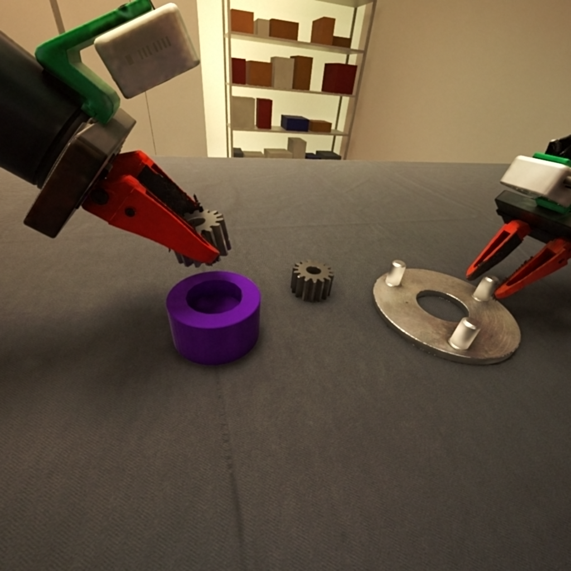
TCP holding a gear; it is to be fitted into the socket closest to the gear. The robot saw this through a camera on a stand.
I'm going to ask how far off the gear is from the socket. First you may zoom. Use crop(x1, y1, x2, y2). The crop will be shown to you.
crop(140, 190, 290, 340)
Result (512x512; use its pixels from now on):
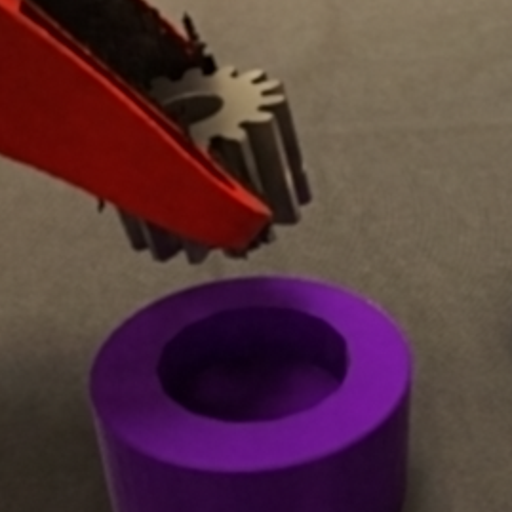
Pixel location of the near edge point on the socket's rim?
x=261, y=422
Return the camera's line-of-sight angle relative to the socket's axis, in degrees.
52
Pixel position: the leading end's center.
x=219, y=210
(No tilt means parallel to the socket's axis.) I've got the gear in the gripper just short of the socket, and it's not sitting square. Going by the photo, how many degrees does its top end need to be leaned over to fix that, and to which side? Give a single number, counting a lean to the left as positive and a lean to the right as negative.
-11°
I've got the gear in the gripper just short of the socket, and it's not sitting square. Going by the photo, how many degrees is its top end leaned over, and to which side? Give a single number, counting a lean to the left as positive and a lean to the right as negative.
11°
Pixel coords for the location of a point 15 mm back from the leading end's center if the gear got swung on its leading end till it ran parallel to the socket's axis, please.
x=214, y=151
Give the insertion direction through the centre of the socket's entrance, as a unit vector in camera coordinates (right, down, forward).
[-0.08, 0.81, 0.58]
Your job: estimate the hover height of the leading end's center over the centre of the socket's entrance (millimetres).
26
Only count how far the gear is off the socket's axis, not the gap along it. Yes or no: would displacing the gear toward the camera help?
Yes
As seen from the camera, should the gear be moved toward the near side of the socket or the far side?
near
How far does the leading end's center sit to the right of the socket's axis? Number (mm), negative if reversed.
-5
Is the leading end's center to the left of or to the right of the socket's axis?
Left
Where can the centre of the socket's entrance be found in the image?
x=255, y=359
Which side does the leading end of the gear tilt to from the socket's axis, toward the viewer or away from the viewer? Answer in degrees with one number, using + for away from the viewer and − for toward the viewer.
1
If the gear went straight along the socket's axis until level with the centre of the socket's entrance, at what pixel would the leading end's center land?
x=228, y=305
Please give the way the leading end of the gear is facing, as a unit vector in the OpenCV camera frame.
[0.09, 0.77, 0.64]
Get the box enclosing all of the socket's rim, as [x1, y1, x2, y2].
[157, 305, 350, 421]
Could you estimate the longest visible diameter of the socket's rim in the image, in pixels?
193
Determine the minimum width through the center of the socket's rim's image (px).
115
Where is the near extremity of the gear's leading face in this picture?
x=223, y=261
